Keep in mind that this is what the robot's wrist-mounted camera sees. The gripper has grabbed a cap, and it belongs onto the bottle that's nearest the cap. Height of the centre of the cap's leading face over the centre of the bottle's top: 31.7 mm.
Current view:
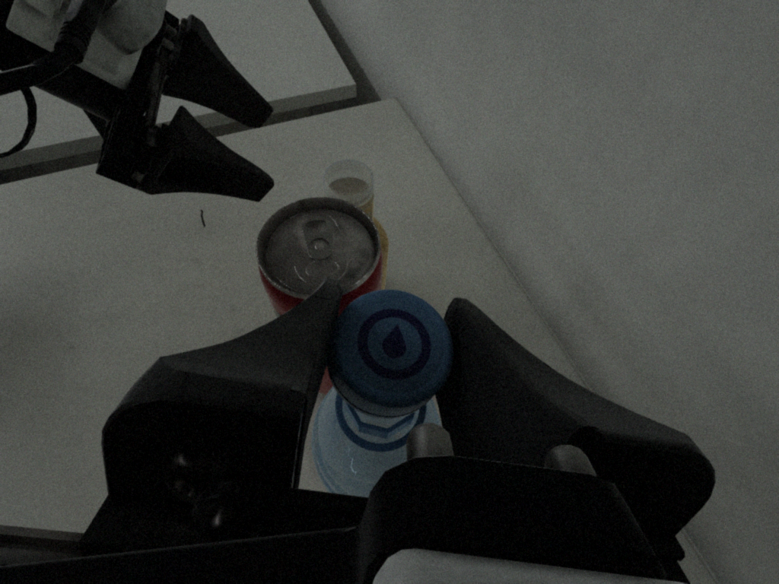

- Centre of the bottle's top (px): (382, 394)
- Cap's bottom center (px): (385, 359)
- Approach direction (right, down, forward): [-0.05, 0.50, 0.87]
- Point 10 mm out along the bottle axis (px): (383, 385)
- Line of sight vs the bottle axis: 16°
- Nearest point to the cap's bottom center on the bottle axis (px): (386, 360)
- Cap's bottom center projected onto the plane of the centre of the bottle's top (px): (381, 393)

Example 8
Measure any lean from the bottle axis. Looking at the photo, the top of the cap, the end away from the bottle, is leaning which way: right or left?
right

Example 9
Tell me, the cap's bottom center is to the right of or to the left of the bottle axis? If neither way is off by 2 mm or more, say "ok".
ok

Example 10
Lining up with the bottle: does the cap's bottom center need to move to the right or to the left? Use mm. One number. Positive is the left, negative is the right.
-0.3

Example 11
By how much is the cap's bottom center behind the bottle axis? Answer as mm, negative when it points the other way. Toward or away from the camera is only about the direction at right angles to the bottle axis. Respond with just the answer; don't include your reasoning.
+0.3

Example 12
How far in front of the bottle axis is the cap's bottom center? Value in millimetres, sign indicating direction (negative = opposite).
-0.3

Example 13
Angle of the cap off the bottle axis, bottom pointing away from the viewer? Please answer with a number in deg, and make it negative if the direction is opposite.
+2
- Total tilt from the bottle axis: 8°
